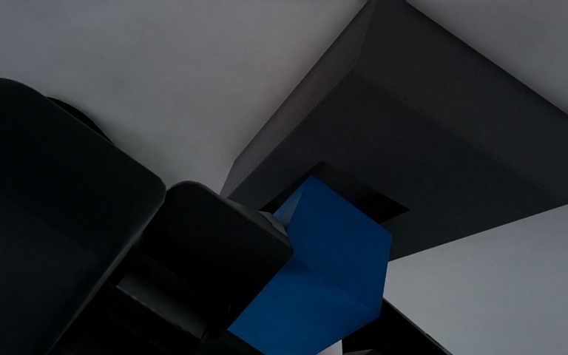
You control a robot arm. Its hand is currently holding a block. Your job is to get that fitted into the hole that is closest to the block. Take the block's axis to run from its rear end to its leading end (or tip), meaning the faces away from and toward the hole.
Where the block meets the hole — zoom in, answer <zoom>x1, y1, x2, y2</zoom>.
<zoom>180, 50, 460, 330</zoom>
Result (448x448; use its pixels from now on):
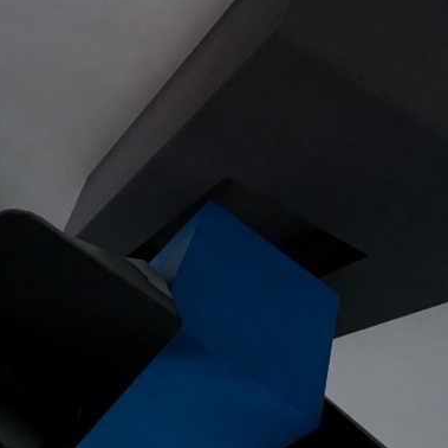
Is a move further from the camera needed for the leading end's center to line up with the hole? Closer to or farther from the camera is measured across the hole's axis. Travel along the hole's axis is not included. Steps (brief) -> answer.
Leading end at (185, 327), hole at (217, 266)
Gap along the axis ≈ 19.8 mm
Pushed straight in, it lands at (205, 265)
Its miss has a component of 3.1 px further from the camera
Scale that way ≈ 1.56 px/mm
Offset = 3.1 / 1.56 = 2.0 mm
So: No
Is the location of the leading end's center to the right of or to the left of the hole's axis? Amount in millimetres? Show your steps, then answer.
Leading end at (185, 327), hole at (217, 266)
Gap along the axis ≈ 19.8 mm
Pushed straight in, it lands at (205, 265)
Its miss has a component of 11.5 px to the left
Scale that way ≈ 3.49 px/mm
Offset = 11.5 / 3.49 = 3.3 mm
So: 3.3 mm left
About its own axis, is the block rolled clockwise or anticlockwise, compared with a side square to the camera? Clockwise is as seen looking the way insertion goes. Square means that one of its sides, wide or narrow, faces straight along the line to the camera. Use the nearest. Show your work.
Across its leading end, its midline runs from (127, 285) to (243, 368)
Square to the camera, that would run from (118, 300) to (254, 355)
So it's rolled about 19° clockwise
So: Clockwise
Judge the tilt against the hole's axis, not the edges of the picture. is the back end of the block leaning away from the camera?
no
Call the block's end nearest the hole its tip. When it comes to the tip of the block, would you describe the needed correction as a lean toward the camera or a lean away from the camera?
Toward
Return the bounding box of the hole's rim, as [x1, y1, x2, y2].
[104, 176, 368, 327]
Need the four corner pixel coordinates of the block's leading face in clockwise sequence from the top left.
(210, 198), (340, 295), (167, 425), (63, 353)
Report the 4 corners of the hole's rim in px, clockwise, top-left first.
(104, 274), (227, 176), (368, 255), (210, 327)
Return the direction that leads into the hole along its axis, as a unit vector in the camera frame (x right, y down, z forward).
[0.30, -0.81, 0.50]
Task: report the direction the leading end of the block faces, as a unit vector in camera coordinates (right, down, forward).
[0.29, -0.56, 0.78]
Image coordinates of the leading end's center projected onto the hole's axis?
(198, 328)
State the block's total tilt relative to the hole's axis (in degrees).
22
